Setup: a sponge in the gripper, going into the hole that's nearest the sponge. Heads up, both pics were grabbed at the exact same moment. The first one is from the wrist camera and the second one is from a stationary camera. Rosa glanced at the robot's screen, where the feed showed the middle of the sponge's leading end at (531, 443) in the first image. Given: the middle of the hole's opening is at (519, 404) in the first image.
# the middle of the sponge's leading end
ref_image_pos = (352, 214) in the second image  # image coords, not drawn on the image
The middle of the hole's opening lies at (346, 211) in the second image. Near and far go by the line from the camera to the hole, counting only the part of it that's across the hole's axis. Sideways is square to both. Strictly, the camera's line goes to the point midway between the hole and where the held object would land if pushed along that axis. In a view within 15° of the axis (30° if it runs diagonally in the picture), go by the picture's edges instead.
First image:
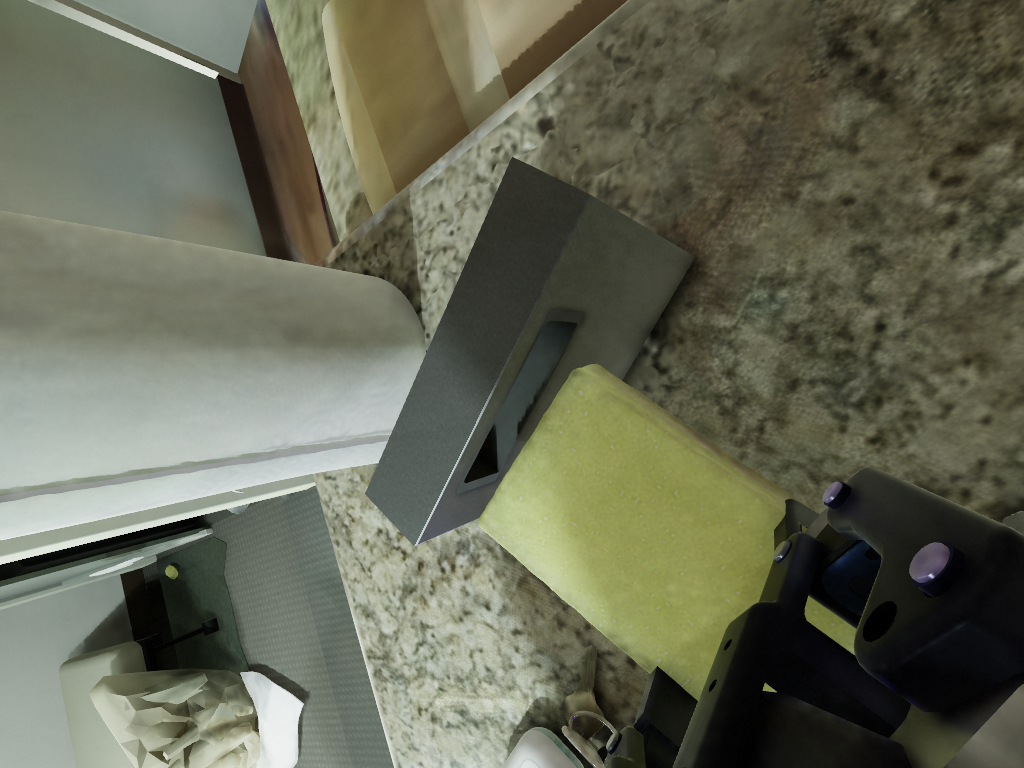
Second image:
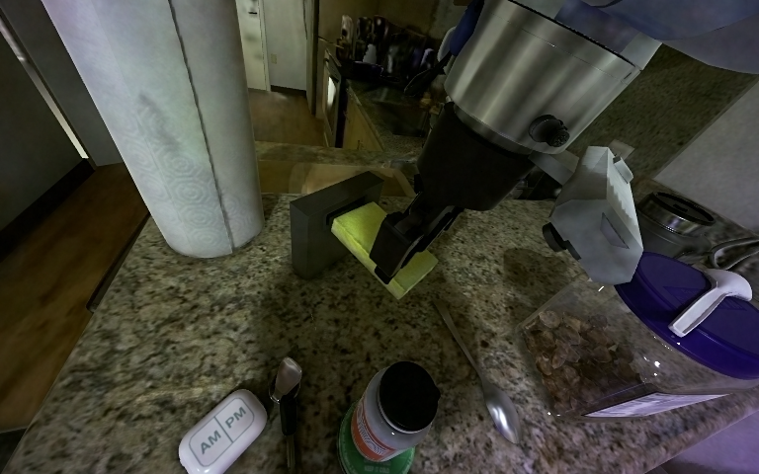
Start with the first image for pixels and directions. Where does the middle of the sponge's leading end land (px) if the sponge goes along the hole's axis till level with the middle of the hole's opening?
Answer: (501, 419)
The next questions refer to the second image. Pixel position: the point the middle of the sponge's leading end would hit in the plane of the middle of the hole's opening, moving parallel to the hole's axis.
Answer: (343, 208)
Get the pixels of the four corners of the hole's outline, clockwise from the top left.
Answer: (326, 214), (365, 195), (362, 209), (325, 229)
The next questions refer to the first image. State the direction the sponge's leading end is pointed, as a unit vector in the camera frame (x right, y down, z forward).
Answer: [-0.77, -0.57, 0.30]
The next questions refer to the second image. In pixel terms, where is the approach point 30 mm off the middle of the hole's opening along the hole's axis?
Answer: (363, 223)
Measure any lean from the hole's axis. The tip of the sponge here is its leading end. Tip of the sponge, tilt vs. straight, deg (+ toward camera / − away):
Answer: 4°
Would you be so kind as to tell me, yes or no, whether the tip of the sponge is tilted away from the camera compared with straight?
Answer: No
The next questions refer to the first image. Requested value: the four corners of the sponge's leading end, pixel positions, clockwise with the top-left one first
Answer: (569, 366), (591, 360), (501, 503), (473, 523)
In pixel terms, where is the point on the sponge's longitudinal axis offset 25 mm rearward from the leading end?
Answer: (589, 487)
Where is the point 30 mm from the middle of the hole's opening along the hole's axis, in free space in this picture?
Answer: (582, 452)
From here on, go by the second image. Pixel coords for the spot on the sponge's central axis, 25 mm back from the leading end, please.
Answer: (365, 227)
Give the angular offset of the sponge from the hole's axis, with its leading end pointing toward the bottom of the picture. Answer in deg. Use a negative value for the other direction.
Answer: -8
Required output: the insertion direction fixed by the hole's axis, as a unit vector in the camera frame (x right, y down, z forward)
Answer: [-0.76, -0.54, 0.35]
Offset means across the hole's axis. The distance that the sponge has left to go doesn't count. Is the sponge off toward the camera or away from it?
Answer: toward
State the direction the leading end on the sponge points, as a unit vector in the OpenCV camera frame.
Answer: [-0.69, -0.66, 0.29]
